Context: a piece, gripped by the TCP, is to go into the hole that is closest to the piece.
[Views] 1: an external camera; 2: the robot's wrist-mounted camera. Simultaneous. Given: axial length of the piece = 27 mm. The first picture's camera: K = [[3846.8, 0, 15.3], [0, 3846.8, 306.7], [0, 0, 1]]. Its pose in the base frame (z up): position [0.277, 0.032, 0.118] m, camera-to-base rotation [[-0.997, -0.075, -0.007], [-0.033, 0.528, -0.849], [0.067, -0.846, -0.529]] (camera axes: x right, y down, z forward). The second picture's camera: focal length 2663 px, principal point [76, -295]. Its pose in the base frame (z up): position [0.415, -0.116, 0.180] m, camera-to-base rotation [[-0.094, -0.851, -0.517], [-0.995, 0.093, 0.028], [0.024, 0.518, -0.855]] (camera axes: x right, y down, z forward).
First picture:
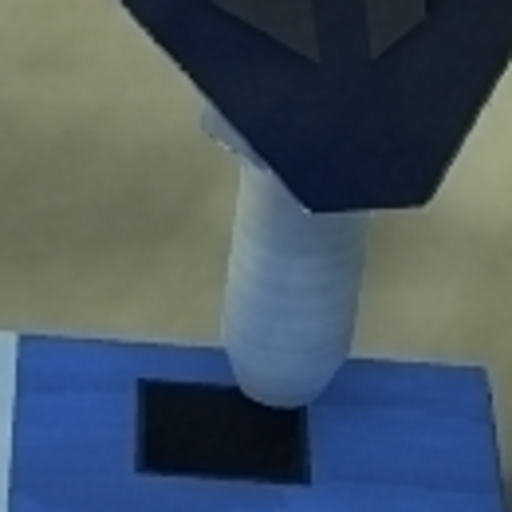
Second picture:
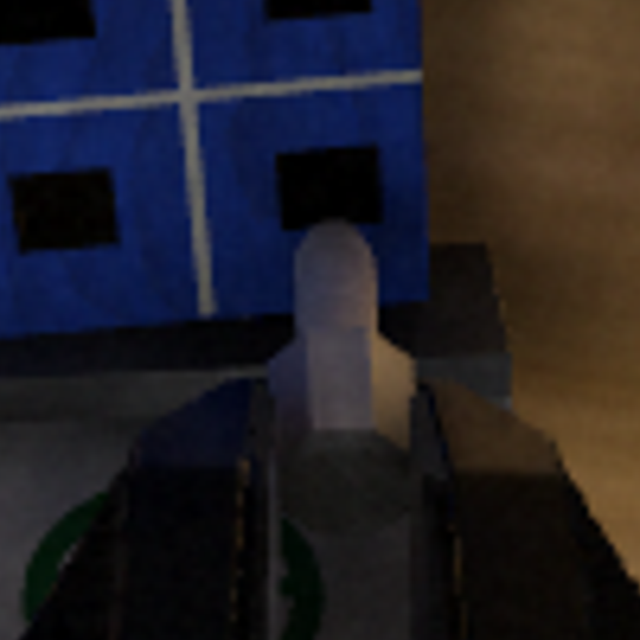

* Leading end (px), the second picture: [332, 235]
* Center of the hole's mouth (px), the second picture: [329, 187]
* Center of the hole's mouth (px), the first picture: [222, 431]
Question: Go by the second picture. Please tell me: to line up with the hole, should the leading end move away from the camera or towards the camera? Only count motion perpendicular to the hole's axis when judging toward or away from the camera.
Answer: Towards
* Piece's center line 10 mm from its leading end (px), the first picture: [303, 218]
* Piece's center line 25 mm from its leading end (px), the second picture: [344, 471]
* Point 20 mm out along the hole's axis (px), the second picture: [357, 364]
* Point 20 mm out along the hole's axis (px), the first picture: [263, 76]
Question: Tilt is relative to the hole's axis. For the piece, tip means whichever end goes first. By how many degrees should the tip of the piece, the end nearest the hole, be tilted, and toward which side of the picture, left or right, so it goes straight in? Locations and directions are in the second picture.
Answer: 4° to the left
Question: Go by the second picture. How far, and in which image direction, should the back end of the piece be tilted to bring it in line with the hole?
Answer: 4° to the right
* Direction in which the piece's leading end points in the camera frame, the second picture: [0.05, -0.53, 0.85]
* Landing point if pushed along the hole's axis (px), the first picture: [272, 437]
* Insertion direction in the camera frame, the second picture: [-0.02, -0.52, 0.86]
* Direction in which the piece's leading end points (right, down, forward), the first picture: [-0.08, 0.81, 0.59]
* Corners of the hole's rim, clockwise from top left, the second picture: [279, 155], [375, 147], [378, 219], [284, 227]
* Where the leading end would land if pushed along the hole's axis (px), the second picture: [328, 210]
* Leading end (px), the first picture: [279, 385]
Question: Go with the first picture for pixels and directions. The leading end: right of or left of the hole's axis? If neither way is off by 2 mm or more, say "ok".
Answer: Right
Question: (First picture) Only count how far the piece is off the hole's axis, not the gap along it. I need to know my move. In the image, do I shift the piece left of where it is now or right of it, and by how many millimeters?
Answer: Left of it, 2.5 mm
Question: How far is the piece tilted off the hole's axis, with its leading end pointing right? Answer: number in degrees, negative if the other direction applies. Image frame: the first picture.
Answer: -1
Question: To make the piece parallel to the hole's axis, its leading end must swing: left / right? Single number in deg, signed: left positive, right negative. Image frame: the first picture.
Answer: -1
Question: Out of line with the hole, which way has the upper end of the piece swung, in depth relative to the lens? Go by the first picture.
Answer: Toward the lens
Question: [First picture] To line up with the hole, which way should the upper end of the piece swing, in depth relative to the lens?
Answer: Away from the lens
